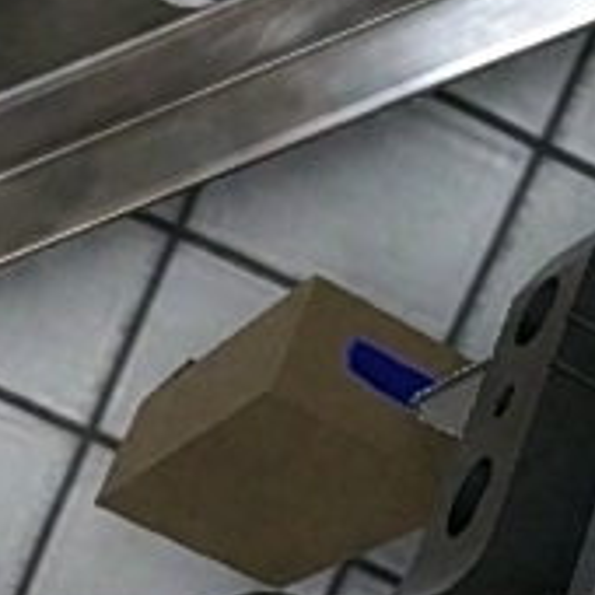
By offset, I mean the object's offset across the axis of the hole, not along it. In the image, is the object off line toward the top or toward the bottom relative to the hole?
Toward the bottom
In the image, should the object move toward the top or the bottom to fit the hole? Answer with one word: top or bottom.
top
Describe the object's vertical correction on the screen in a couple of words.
Move it up
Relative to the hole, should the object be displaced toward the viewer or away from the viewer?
Toward the viewer
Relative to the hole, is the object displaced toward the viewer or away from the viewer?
Away from the viewer
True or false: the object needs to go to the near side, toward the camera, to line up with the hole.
True
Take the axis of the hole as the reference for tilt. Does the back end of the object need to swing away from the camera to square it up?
Yes
